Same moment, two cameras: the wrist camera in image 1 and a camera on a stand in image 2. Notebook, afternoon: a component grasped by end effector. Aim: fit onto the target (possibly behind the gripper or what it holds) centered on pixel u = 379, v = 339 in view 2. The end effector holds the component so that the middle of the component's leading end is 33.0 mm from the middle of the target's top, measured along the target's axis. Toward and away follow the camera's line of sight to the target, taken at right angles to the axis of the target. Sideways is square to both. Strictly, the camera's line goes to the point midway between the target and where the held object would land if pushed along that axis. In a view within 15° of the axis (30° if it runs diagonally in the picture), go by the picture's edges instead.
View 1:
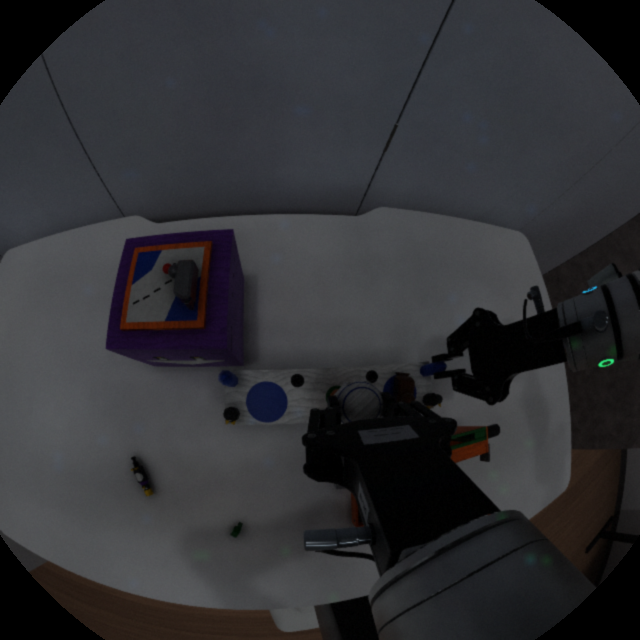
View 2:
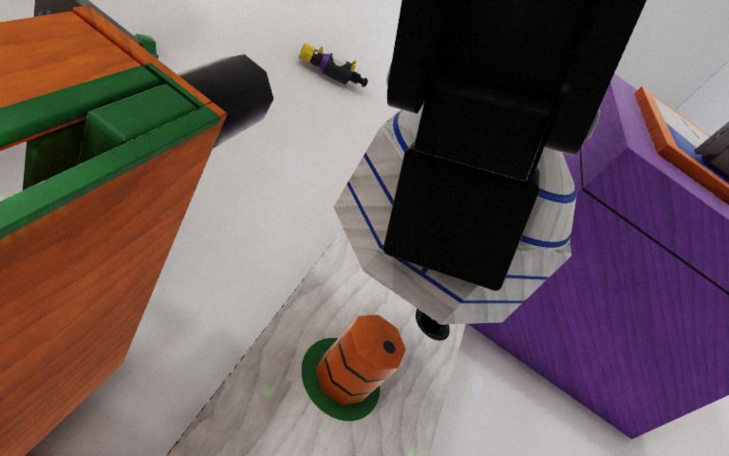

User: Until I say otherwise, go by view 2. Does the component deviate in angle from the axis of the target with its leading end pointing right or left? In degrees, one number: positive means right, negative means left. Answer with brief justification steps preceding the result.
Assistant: Leading end at [425, 245]
10 mm back along its center line: [453, 209]
If it were straight, that would be at [454, 212]
The difference has a component of 3.0 px left
At about 5.34 px/mm, that's 3.0 / 5.34 = 0.6 mm
Its tail end leans asin(0.6 / 10) = 3° that way, so its leading end points right
Final answer: 3

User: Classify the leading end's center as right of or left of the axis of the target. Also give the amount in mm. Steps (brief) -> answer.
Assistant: Leading end at [425, 245], target at [379, 339]
Gap along the axis ≈ 33.0 mm
Pushed straight on, it lands at [351, 329]
Its miss has a component of 27.7 px left
Scale that way ≈ 4.13 px/mm
Offset = 27.7 / 4.13 = 6.7 mm
Final answer: Left, 6.7 mm

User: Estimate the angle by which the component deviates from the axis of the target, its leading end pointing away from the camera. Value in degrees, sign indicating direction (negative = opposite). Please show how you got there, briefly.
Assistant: Leading end at [425, 245]
10 mm back along its center line: [453, 209]
If it were straight, that would be at [454, 212]
The difference has a component of 2.0 px away from the camera
At about 2.65 px/mm, that's 2.0 / 2.65 = 0.8 mm
Its tail end leans asin(0.8 / 10) = 5° that way, so its leading end points toward the camera
Final answer: -5
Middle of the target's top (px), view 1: [341, 396]
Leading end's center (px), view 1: [355, 404]
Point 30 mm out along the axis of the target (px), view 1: [350, 395]
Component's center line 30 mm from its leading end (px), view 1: [363, 406]
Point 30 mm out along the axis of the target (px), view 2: [449, 268]
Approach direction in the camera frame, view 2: [-0.47, 0.64, 0.61]
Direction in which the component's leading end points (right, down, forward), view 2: [-0.46, 0.70, 0.54]
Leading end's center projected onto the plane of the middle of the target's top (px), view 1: [345, 403]
